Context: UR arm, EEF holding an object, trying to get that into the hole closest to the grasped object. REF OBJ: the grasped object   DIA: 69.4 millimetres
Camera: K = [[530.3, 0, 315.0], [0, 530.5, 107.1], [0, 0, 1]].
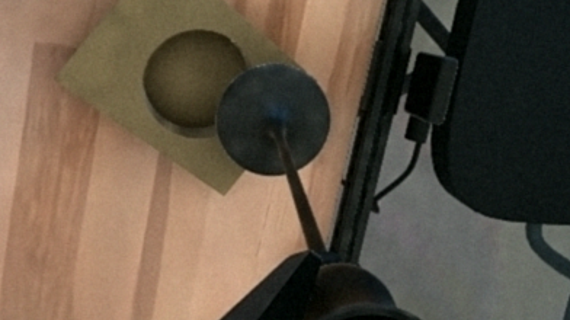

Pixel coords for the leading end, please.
(273, 120)
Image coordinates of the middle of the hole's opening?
(200, 85)
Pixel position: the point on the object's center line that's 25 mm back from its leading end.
(277, 129)
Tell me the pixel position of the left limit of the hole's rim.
(142, 88)
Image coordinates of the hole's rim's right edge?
(255, 82)
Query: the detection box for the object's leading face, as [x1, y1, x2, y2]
[215, 63, 329, 174]
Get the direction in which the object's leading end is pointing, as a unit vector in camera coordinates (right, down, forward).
[-0.15, -0.19, 0.97]
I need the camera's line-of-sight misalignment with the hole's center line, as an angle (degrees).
11
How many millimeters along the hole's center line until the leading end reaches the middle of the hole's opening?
Unclear from nearly end-on: roughly 3 to 39 mm. A side view would settle it.
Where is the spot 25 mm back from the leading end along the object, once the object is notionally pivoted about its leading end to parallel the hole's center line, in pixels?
(283, 130)
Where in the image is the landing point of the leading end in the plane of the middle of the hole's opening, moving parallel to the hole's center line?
(262, 108)
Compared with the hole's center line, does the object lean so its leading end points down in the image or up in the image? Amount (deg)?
1 degree down
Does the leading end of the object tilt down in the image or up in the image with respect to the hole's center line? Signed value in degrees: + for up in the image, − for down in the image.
-1
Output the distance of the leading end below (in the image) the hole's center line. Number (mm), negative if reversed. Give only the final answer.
18.0
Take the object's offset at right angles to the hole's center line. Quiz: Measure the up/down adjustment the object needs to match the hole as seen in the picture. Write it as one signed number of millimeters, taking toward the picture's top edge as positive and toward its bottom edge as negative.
+18.0 mm
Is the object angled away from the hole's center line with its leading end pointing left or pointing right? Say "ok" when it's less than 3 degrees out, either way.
Right
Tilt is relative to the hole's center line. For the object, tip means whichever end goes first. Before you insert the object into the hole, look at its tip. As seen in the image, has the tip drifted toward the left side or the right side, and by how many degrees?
The right side, 9 degrees
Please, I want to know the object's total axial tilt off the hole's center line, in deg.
9
